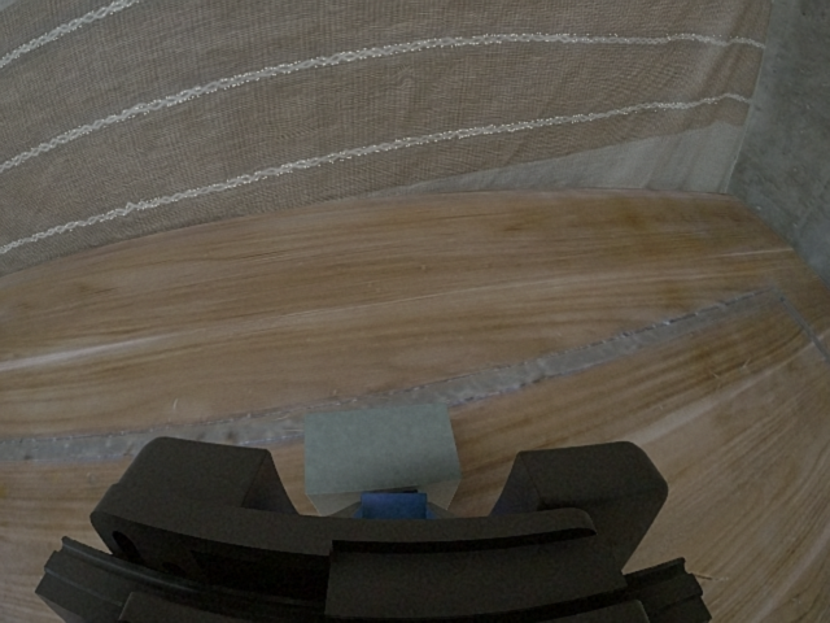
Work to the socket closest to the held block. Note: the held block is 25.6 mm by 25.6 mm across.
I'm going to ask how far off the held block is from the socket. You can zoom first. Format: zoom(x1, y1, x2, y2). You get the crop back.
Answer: zoom(300, 430, 440, 570)
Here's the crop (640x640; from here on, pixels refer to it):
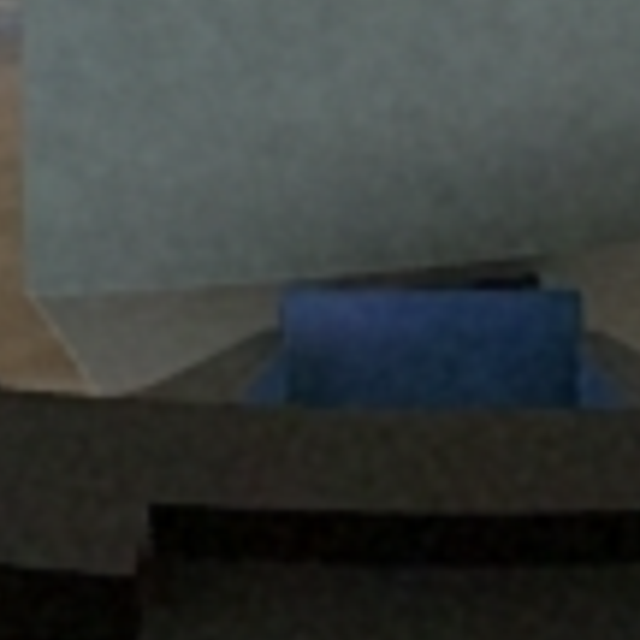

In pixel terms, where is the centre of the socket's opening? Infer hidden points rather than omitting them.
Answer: [424, 324]

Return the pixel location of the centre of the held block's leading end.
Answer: [433, 325]

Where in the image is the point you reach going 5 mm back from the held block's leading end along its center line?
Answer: [433, 376]

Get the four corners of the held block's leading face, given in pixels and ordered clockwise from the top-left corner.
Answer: [281, 285], [583, 286], [566, 357], [303, 356]

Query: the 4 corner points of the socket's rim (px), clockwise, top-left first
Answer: [278, 299], [569, 269], [551, 343], [297, 370]

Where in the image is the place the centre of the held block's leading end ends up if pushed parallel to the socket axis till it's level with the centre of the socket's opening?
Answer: [427, 284]

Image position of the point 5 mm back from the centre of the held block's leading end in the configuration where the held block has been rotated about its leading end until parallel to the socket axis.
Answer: [440, 376]

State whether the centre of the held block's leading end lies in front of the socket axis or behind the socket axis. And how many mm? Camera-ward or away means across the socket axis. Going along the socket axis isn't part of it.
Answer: Can't tell exactly from this view: probably between 17.0 mm in front and 7.0 mm in front. I'd look again from closer, or from another side.

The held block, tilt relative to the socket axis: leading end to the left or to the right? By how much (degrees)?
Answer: right, 7.1°

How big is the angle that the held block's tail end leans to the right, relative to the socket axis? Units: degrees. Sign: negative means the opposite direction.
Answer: -7.1

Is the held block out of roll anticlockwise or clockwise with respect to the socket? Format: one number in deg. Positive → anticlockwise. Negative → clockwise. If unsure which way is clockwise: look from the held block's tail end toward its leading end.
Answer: +0.8
